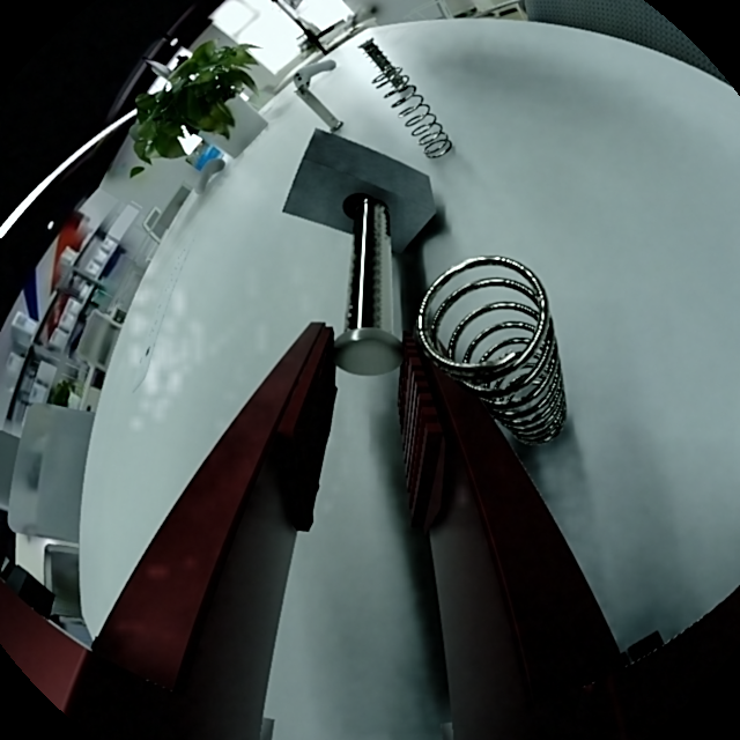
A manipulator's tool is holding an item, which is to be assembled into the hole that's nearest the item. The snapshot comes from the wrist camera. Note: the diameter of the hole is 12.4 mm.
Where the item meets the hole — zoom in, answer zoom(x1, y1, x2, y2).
zoom(310, 180, 460, 330)
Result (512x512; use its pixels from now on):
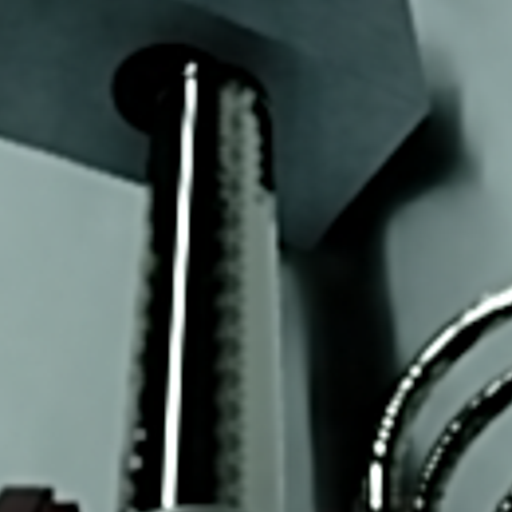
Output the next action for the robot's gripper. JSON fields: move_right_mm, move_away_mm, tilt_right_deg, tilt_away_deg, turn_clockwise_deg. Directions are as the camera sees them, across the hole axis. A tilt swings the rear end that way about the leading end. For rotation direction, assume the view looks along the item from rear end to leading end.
{"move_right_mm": -4.2, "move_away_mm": 0.2, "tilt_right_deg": 0, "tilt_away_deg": 5, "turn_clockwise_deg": 0}
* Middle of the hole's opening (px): (171, 92)
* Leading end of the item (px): (211, 108)
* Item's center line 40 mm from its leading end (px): (203, 395)
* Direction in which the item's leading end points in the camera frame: [0.02, -0.88, 0.48]
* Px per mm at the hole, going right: 9.8
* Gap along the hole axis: 2.5 mm
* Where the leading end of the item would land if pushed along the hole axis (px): (212, 94)
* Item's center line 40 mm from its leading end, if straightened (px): (196, 421)
